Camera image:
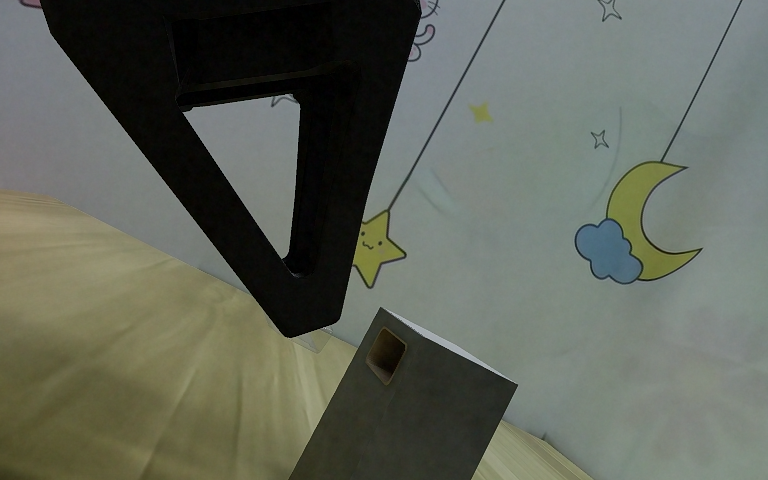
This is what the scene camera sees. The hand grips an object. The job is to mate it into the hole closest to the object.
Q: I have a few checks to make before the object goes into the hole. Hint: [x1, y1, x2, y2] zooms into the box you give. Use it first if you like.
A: [280, 270, 430, 420]
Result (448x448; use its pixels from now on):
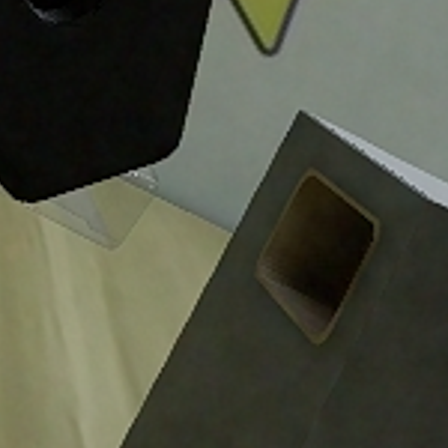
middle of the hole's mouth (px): (313, 250)
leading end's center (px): (118, 179)
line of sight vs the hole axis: 65°
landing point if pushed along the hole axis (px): (308, 270)
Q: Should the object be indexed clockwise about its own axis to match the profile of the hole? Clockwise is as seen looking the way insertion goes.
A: no
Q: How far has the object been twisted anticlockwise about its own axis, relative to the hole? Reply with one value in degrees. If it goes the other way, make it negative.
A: -8
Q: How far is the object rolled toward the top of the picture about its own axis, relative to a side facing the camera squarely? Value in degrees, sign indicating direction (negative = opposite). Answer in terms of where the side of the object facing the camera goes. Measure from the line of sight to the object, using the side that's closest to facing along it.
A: -16
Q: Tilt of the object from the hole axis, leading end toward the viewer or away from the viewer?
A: away
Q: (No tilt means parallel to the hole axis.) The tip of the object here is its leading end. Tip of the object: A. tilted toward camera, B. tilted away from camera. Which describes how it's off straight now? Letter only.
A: B
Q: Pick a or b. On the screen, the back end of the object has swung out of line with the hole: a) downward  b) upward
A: b
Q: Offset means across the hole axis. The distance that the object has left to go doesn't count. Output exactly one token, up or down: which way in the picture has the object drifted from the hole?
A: down
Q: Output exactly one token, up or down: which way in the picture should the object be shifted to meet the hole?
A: up
